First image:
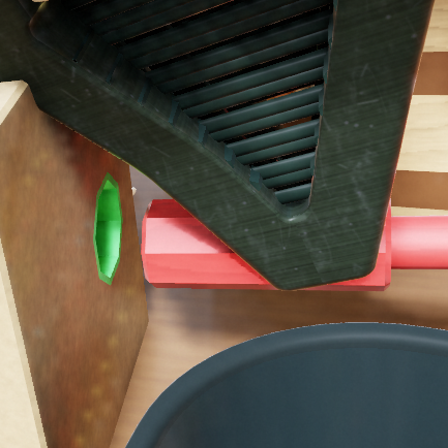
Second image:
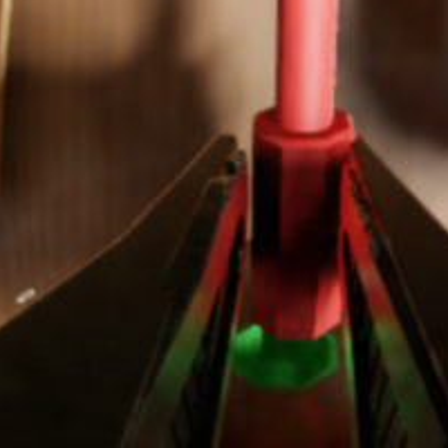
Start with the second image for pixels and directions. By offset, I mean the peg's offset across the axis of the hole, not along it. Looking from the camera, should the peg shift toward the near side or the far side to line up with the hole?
Near side
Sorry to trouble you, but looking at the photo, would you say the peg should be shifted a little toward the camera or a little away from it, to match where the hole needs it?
toward
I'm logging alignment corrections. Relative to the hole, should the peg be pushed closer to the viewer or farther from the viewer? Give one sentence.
It should be pushed closer to the viewer.
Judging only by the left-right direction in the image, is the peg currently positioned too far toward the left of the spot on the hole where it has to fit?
No
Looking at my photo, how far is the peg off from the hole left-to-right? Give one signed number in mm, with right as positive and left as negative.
+2 mm
